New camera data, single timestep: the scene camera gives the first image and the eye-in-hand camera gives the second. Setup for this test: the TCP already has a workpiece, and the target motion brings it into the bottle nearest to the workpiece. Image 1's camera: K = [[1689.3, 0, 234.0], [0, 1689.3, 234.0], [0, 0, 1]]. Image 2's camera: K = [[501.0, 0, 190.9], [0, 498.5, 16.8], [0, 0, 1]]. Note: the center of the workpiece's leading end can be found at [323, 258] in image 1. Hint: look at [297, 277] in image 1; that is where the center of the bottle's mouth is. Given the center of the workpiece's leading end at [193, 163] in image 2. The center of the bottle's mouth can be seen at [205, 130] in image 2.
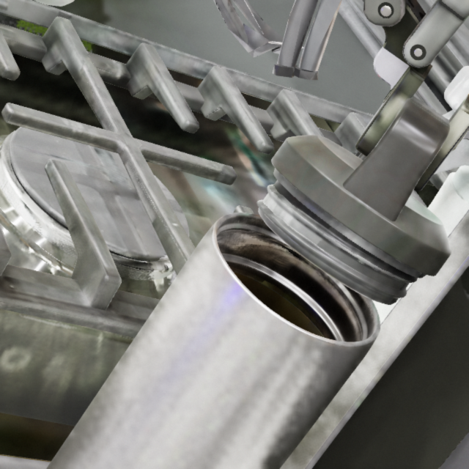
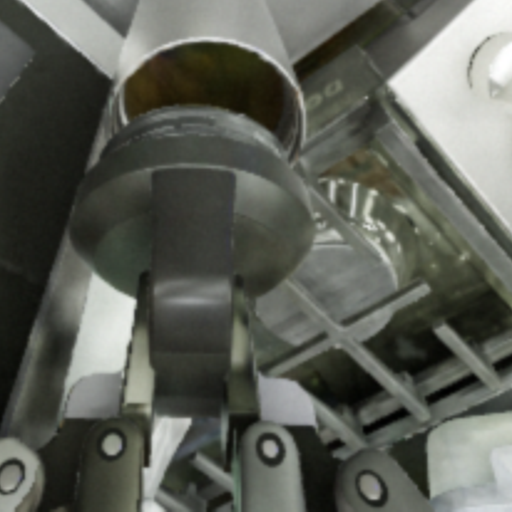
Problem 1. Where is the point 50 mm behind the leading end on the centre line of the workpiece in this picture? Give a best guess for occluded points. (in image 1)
[400, 149]
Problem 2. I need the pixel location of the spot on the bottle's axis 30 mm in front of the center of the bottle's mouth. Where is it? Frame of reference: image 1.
[340, 216]
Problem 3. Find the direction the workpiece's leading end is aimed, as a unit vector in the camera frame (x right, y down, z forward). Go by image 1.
[-0.56, 0.81, 0.15]
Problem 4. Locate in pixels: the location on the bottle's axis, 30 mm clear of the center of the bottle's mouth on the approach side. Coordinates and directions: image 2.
[207, 184]
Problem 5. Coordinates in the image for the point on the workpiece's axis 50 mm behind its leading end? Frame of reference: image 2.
[191, 314]
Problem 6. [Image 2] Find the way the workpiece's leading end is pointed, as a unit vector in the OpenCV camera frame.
[0.01, -0.59, 0.80]
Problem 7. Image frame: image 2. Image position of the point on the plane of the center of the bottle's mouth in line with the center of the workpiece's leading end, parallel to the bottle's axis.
[193, 147]
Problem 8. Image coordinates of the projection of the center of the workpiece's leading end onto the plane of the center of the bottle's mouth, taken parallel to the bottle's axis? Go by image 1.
[311, 276]
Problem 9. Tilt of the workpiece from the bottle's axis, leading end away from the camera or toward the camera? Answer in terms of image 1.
Toward
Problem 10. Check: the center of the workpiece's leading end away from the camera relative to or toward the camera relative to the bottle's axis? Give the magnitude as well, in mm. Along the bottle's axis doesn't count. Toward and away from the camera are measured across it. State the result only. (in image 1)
Away, 8.1 mm
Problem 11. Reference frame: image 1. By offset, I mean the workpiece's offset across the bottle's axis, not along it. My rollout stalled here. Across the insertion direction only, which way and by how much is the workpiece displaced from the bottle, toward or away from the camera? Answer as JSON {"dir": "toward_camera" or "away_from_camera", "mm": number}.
{"dir": "away_from_camera", "mm": 8.1}
